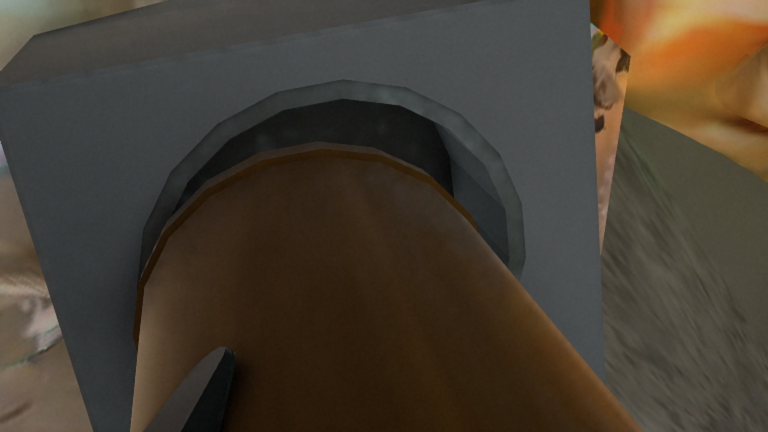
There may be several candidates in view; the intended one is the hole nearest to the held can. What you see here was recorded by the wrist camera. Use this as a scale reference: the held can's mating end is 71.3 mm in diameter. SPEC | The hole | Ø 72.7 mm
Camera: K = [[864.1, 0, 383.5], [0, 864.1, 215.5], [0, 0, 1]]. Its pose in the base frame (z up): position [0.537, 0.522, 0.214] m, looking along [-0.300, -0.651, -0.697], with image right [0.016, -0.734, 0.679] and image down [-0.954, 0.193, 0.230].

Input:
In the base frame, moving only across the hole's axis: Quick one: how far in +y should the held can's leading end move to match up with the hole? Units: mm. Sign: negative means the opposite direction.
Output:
-4

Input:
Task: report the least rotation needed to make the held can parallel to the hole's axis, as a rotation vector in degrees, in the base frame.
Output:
[1, 1, 0]

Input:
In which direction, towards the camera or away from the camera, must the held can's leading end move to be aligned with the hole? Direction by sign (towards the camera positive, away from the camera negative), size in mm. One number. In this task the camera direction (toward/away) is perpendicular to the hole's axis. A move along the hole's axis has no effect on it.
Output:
4

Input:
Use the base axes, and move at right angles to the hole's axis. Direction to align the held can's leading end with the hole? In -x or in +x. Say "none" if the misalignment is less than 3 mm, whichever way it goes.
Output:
+x

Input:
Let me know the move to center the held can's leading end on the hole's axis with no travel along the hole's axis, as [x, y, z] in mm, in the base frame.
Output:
[6.1, -4.4, 2.9]

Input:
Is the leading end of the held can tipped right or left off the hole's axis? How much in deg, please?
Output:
right, 1°
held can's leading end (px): [316, 304]
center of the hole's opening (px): [341, 273]
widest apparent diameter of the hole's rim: 360 px
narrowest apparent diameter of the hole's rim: 315 px
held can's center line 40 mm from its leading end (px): [350, 415]
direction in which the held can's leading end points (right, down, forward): [-0.21, -0.36, 0.91]
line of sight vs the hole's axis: 26°
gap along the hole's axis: 1 mm
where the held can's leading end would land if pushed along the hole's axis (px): [315, 301]
